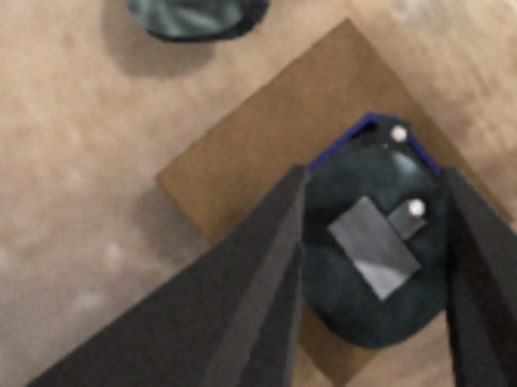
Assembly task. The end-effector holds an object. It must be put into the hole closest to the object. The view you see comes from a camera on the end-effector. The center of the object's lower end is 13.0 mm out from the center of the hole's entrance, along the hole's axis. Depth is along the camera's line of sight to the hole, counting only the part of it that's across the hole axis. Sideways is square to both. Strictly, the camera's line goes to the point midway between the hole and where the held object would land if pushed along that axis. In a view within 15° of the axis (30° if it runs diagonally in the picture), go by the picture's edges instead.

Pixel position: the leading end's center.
(380, 218)
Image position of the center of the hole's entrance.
(371, 214)
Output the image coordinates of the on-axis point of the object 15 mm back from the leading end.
(380, 233)
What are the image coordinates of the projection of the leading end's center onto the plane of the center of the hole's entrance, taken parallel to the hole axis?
(370, 203)
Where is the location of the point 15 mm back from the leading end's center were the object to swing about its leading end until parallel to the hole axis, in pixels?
(393, 240)
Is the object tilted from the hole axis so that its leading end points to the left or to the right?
right
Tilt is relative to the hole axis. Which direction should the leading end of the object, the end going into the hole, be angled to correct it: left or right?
left
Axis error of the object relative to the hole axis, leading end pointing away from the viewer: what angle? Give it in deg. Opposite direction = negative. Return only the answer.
10
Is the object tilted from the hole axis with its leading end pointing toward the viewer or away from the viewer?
away
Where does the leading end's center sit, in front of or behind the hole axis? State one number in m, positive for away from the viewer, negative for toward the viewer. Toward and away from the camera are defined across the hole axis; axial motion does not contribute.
-0.0026
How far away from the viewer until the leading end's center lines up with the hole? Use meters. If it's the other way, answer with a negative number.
0.0026
